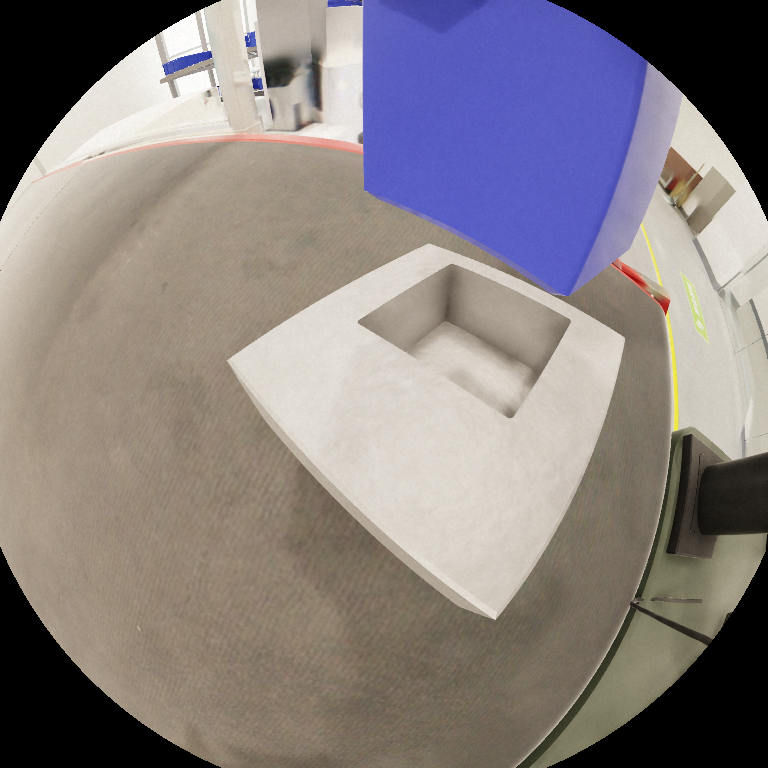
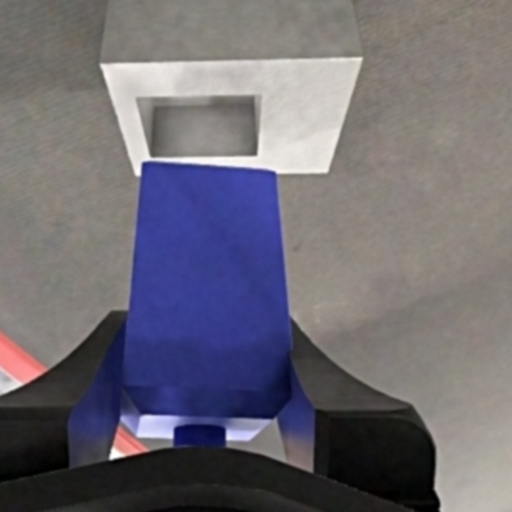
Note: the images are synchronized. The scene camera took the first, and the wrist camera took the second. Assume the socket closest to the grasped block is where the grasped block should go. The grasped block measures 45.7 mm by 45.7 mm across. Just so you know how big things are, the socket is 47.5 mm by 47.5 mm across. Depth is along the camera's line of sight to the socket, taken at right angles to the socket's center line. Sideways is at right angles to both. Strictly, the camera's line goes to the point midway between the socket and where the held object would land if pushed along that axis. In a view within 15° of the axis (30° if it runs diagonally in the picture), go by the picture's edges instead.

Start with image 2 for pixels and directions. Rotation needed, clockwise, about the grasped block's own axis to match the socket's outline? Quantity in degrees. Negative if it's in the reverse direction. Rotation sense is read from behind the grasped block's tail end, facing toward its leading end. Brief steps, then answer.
Across its leading end, its midline runs from [140, 191] to [261, 199]
Matched to the socket, that would run from [141, 196] to [262, 194]
So it's rolled about 10° clockwise
Answer: -10
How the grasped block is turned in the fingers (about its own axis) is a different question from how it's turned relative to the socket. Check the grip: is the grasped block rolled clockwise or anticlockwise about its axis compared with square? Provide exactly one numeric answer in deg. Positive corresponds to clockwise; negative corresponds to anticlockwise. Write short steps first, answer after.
Across its leading end, its midline runs from [140, 191] to [261, 199]
Square in the fingers, that would run from [141, 195] to [262, 195]
So it's rolled about 8° clockwise
Answer: +8
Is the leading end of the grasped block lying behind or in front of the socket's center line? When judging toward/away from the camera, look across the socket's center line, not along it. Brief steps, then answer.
Image 2: leading end at [201, 195], socket at [201, 129]
Image 1: leading end at [512, 216], socket at [475, 318]
Let g be the gap along the axis, d the offset away from image 2's camera, and s the offset to the right in image 2
s ≈ 0.3 mm
In image 2 it looks 24.3 mm out along the axis: 0.85 g + 0.52 d = 24.3
In image 1 it looks 4.1 mm across the axis (right is positive): -0.9 d - 0.44 s = 4.1
Solving: g = 31.5 mm, d = -4.7 mm
Answer: In front
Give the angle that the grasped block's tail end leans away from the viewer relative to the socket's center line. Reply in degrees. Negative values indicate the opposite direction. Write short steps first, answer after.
If it were straight, the grasped block would be seen about 65° from end-on
It's seen about 60° from end-on
Its tail end leans 65 - 60 = 5° toward the viewer, so its leading end points away from the viewer
Answer: -5
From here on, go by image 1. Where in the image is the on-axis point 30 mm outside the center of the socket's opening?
[493, 216]
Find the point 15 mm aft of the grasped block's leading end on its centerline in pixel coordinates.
[527, 152]
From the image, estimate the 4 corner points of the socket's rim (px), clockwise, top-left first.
[355, 322], [451, 263], [571, 320], [511, 420]
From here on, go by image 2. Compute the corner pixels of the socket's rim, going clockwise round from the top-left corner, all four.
[134, 97], [262, 94], [257, 156], [150, 157]
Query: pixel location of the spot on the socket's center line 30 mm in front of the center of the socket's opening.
[200, 197]
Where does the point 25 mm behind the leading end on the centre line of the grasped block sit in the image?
[201, 260]
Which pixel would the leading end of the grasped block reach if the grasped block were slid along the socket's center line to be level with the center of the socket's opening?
[202, 122]
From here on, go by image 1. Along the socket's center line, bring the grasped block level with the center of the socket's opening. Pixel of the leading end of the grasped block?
[488, 326]
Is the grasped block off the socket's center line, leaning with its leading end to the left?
Yes
